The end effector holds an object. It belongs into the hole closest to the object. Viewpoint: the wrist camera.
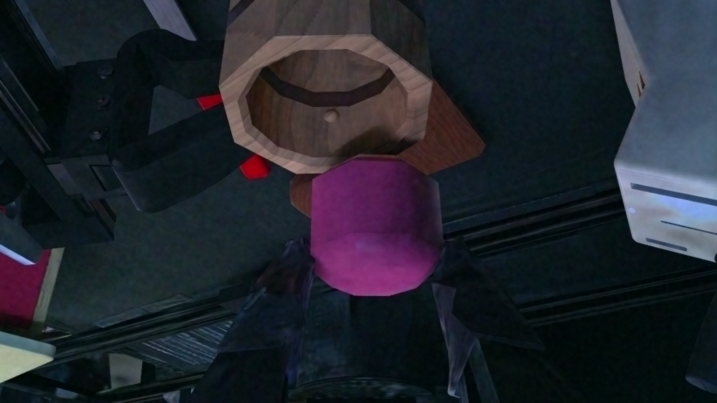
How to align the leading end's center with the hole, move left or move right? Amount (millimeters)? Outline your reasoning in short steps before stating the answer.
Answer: Leading end at [372, 176], hole at [328, 113]
Gap along the axis ≈ 5.2 mm
Pushed straight in, it lands at [372, 157]
Its miss has a component of 42.7 px right
Scale that way ≈ 4.58 px/mm
Offset = 42.7 / 4.58 = 9.3 mm
=> 9.3 mm left
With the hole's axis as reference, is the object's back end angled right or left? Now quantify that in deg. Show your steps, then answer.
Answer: Leading end at [372, 176]
20 mm back along its center line: [375, 258]
If it were straight, that would be at [376, 255]
The difference has a component of 0.9 px left
At about 4.81 px/mm, that's 0.9 / 4.81 = 0.2 mm
Its back end leans asin(0.2 / 20) = 1° that way, so its leading end points right
=> 1° left
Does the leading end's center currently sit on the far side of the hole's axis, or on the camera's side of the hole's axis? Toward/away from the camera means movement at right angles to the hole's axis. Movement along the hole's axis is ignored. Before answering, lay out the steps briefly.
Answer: Leading end at [372, 176], hole at [328, 113]
Gap along the axis ≈ 5.2 mm
Pushed straight in, it lands at [372, 157]
Its miss has a component of 45.2 px away from the camera
Scale that way ≈ 2.88 px/mm
Offset = 45.2 / 2.88 = 15.7 mm
=> far side
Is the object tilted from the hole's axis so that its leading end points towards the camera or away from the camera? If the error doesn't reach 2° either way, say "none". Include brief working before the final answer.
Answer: If it were straight, the object would be seen about 55° from end-on
It's seen about 60° from end-on
Its back end leans 60 - 55 = 5° away from the camera, so its leading end points towards the camera
=> towards
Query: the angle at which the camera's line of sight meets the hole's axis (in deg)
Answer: 49
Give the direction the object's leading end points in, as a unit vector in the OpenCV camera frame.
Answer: [-0.01, -0.88, 0.47]
